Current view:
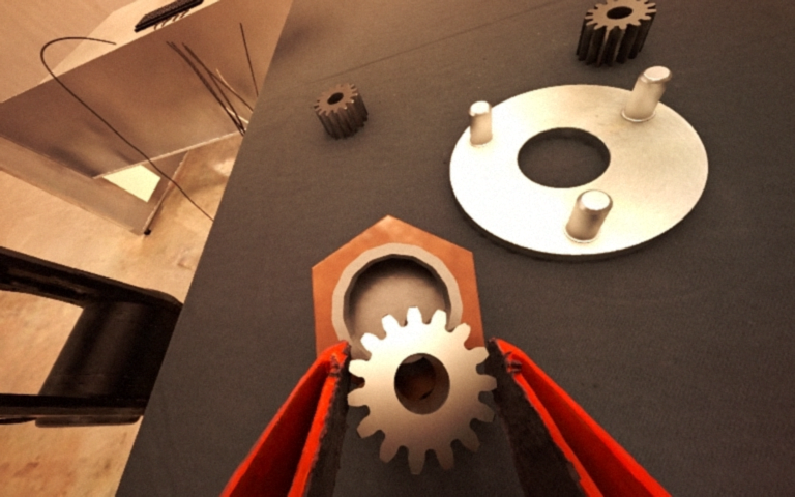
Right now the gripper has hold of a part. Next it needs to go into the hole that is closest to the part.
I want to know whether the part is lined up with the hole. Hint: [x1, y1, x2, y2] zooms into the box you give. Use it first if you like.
[230, 137, 590, 497]
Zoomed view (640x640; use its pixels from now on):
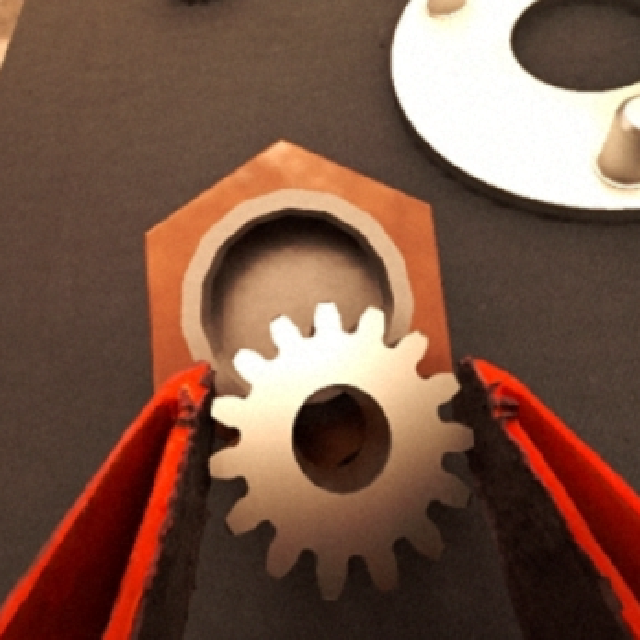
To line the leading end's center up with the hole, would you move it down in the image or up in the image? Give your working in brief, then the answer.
Leading end at [329, 427], hole at [297, 303]
Gap along the axis ≈ 7.0 mm
Pushed straight in, it lands at [327, 417]
Its miss has a component of 113.7 px down in the image
Scale that way ≈ 4.72 px/mm
Offset = 113.7 / 4.72 = 24.1 mm
=> up
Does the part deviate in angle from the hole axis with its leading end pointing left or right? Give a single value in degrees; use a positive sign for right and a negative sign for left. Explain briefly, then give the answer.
Leading end at [329, 427]
20 mm back along its center line: [338, 434]
If it were straight, that would be at [338, 463]
The difference has a component of 0.7 px right
At about 6.05 px/mm, that's 0.7 / 6.05 = 0.1 mm
Its back end leans asin(0.1 / 20) = 0° that way
=> 0
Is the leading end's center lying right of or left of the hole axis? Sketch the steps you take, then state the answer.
Leading end at [329, 427], hole at [297, 303]
Gap along the axis ≈ 7.0 mm
Pushed straight in, it lands at [327, 417]
Its miss has a component of 29.5 px right
Scale that way ≈ 4.57 px/mm
Offset = 29.5 / 4.57 = 6.5 mm
=> right
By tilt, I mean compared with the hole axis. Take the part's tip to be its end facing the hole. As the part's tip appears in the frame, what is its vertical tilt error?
Tip tilted down
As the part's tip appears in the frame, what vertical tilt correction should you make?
Tip tilted up
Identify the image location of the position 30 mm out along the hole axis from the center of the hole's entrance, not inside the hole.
[298, 315]
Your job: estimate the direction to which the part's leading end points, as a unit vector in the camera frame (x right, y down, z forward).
[-0.02, 0.35, 0.94]
